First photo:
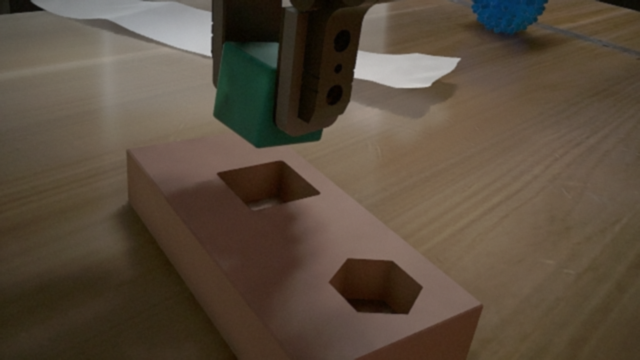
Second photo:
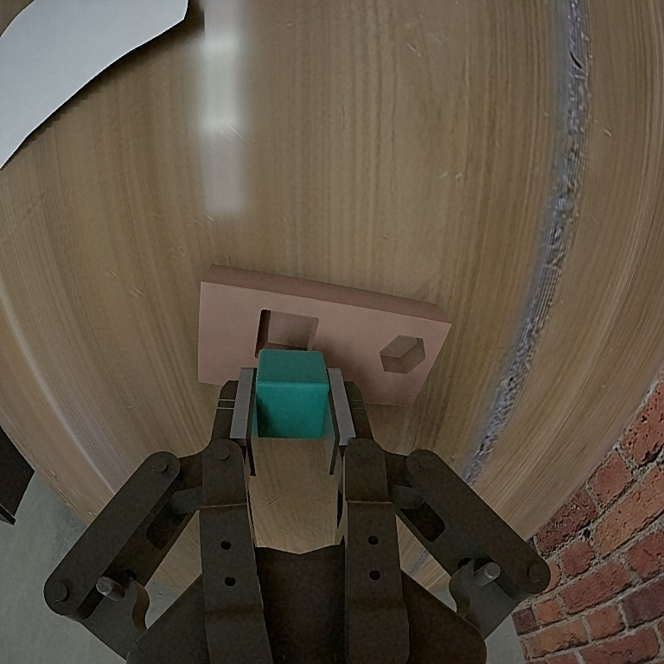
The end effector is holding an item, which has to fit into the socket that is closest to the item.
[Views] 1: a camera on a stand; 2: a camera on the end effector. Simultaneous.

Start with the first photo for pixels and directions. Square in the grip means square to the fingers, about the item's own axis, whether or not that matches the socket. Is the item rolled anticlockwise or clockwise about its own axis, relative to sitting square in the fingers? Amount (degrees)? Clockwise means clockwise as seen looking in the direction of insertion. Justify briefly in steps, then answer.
Across its leading end, its midline runs from (232,133) to (297,126)
Square in the fingers, that would run from (233,133) to (296,126)
So it's rolled about 2° clockwise
Answer: 2° clockwise

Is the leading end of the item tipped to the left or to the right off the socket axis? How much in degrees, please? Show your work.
Leading end at (266,129)
10 mm back along its center line: (272,101)
If it were straight, that would be at (268,101)
The difference has a component of 3.1 px to the right
At about 3.12 px/mm, that's 3.1 / 3.12 = 1.0 mm
Its back end leans asin(1.0 / 10) = 6° that way, so its leading end points to the left
Answer: 6° left

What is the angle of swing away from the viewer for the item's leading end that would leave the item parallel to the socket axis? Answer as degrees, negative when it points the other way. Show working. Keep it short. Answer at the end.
If it were straight, the item would be seen about 65° from end-on
It's seen about 69° from end-on
Its back end leans 69 - 65 = 4° away from the viewer, so its leading end points toward the viewer
Answer: +4

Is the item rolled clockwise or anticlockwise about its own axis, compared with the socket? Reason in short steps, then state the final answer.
Across its leading end, its midline runs from (232,133) to (297,126)
Matched to the socket, that would run from (230,131) to (300,128)
So it's rolled about 6° anticlockwise
Answer: anticlockwise

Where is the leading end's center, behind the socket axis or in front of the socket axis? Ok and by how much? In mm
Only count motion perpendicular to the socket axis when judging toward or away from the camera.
4.4 mm in front

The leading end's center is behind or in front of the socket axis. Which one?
in front

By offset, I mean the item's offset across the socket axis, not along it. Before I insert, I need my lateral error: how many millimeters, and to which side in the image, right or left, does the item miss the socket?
2.1 mm, left

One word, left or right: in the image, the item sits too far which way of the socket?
left
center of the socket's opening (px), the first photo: (268,183)
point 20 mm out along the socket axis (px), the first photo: (272,132)
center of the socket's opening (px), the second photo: (285,338)
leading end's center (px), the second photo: (289,376)
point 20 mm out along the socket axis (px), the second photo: (285,364)
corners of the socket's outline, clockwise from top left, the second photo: (261,308), (319,318), (307,365), (254,357)
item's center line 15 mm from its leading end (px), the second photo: (290,396)
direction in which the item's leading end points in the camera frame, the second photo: [-0.13, -0.43, 0.89]
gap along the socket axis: 22.7 mm
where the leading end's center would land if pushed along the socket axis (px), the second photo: (289,346)
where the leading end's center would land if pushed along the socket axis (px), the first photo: (261,189)
